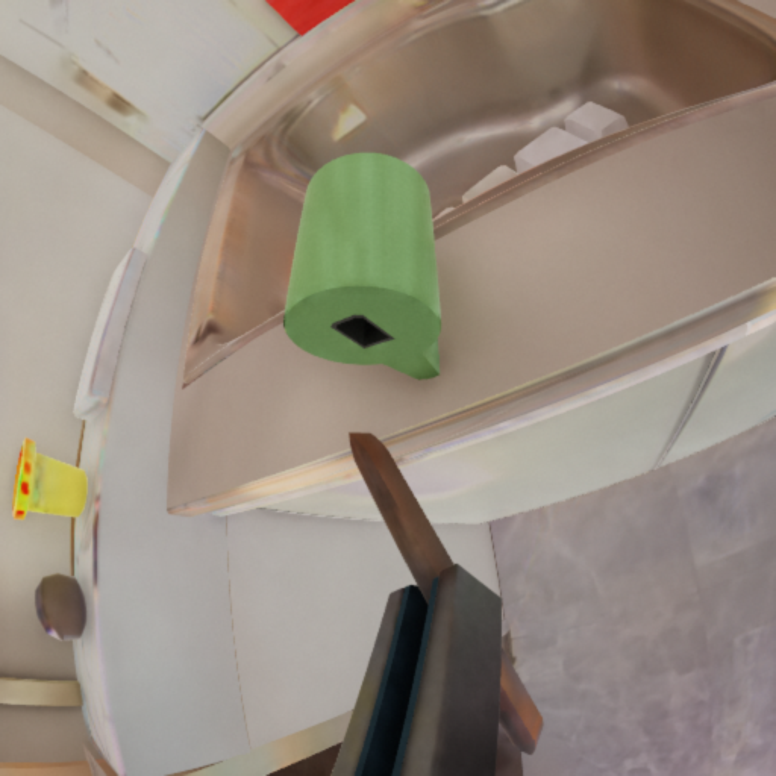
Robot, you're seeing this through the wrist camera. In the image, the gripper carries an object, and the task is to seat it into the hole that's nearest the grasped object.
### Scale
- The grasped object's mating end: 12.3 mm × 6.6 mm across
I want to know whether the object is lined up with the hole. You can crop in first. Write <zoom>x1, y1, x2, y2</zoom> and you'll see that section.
<zoom>170, 220, 510, 560</zoom>
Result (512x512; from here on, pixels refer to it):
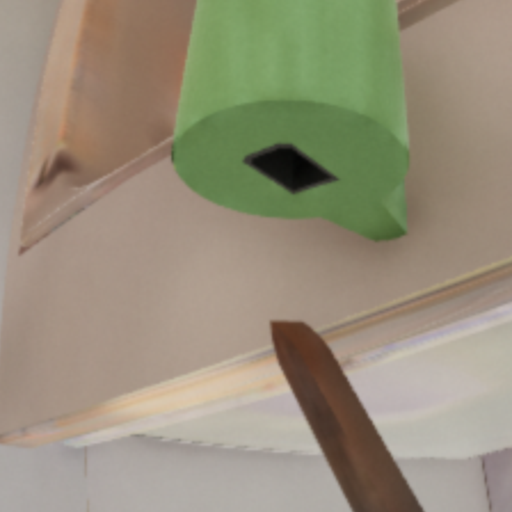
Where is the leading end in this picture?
(285, 321)
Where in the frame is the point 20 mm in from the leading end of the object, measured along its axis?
(333, 411)
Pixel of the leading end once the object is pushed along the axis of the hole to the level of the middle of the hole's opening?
(290, 169)
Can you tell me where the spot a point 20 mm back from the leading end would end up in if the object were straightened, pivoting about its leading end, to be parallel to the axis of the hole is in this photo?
(283, 423)
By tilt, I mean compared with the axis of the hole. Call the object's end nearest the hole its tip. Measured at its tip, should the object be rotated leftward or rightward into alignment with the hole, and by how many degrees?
Rightward, 27°
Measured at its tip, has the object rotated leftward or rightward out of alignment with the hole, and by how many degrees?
Leftward, 27°
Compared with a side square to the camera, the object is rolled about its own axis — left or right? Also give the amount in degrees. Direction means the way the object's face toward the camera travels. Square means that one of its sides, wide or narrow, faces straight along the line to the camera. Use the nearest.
30° left
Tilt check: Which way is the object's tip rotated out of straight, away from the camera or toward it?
The tip is rotated 5° away from the camera.
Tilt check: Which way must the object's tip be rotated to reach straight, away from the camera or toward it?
The tip must be rotated 5° toward the camera.
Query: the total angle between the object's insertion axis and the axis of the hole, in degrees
28
